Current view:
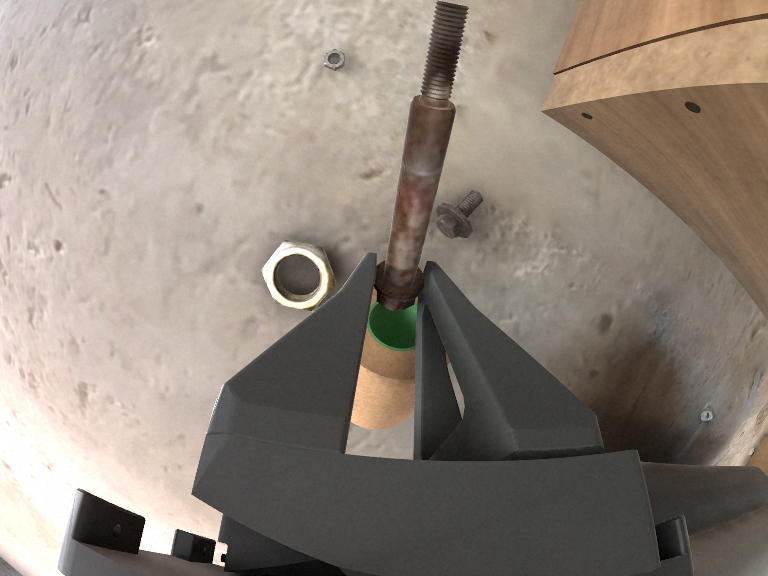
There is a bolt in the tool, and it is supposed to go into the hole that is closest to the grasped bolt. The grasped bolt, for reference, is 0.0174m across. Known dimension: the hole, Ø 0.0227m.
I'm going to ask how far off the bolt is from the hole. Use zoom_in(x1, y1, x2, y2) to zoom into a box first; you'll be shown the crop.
zoom_in(230, 120, 530, 420)
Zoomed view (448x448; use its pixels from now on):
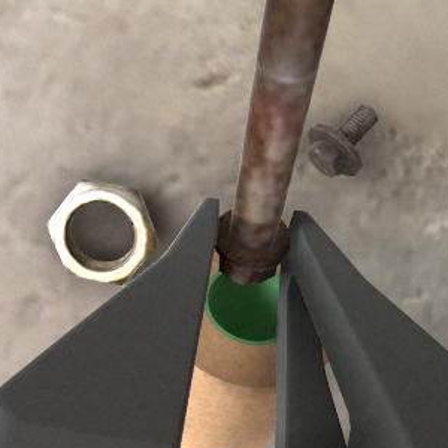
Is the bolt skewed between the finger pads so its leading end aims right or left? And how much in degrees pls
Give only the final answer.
right, 2°
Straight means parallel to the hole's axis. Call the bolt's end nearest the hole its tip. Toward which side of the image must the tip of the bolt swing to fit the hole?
Left
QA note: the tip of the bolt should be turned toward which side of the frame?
Left
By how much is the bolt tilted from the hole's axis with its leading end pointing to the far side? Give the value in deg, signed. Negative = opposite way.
1
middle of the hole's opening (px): (252, 302)
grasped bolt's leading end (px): (246, 263)
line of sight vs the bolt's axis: 39°
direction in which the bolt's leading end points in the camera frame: [-0.10, 0.63, 0.77]
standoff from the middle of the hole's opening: 14.1 mm
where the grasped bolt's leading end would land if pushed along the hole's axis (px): (235, 297)
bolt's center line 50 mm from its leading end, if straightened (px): (304, 78)
